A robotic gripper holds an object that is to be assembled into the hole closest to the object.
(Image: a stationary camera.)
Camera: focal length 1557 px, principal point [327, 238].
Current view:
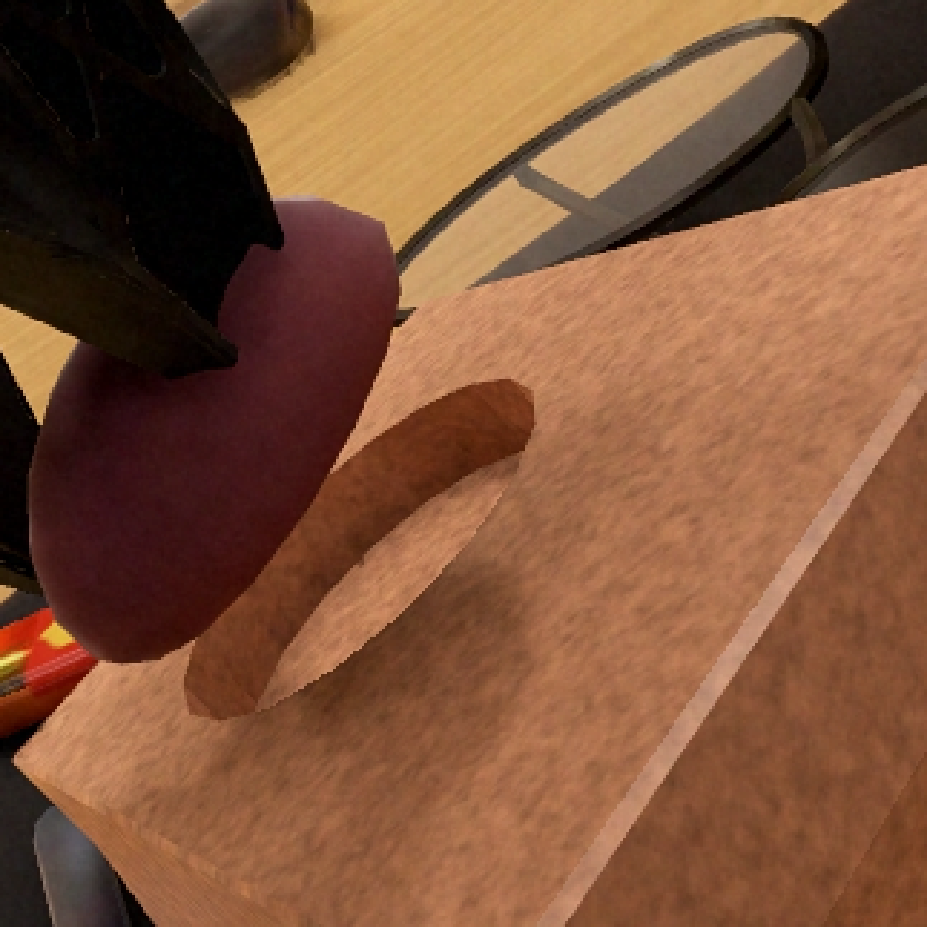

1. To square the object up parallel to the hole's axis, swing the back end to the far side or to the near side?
far side
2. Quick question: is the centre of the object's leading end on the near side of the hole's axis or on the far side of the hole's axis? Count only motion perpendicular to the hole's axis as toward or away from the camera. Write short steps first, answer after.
Leading end at [257, 444], hole at [354, 538]
Gap along the axis ≈ 20.0 mm
Pushed straight in, it lands at [421, 622]
Its miss has a component of 105.6 px to the near side
Scale that way ≈ 3.96 px/mm
Offset = 105.6 / 3.96 = 26.7 mm
Answer: near side
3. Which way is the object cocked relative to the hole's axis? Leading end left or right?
right
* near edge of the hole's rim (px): [414, 602]
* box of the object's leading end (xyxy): [119, 240, 409, 672]
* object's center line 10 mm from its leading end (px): [150, 378]
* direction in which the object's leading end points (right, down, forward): [0.80, 0.54, 0.25]
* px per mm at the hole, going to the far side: 3.3
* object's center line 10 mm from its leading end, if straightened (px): [171, 351]
